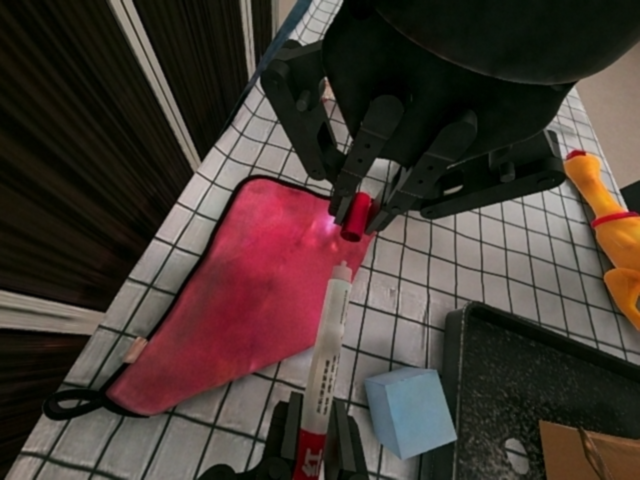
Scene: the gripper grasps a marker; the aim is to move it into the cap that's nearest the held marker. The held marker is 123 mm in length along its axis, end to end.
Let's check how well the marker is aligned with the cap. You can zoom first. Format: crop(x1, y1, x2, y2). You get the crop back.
crop(280, 220, 400, 340)
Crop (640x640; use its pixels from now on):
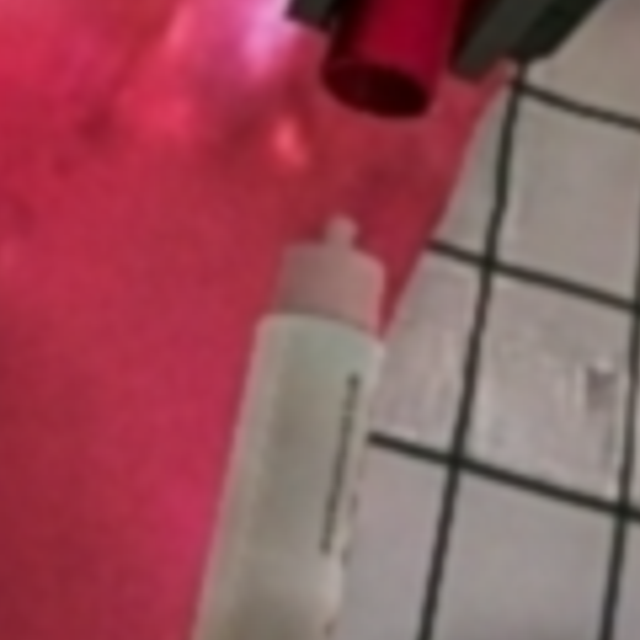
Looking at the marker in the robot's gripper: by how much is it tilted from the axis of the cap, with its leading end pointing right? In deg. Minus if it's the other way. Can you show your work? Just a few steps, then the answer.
Leading end at x=343, y=217
30 mm back along its center line: x=297, y=455
If it were straight, that would be at x=278, y=448
The difference has a component of 20.6 px right
At about 8.71 px/mm, that's 20.6 / 8.71 = 2.4 mm
Its tail end leans asin(2.4 / 30) = 5° that way, so its leading end points left
Final answer: -5
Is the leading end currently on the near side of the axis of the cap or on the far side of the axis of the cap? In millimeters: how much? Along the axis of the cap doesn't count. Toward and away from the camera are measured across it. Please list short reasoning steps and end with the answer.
Leading end at x=343, y=217, cap at x=377, y=90
Gap along the axis ≈ 19.0 mm
Pushed straight in, it lands at x=379, y=89
Its miss has a component of 2.0 px to the near side
Scale that way ≈ 3.61 px/mm
Offset = 2.0 / 3.61 = 0.6 mm
Final answer: 0.6 mm to the near side
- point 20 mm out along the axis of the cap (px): x=339, y=225
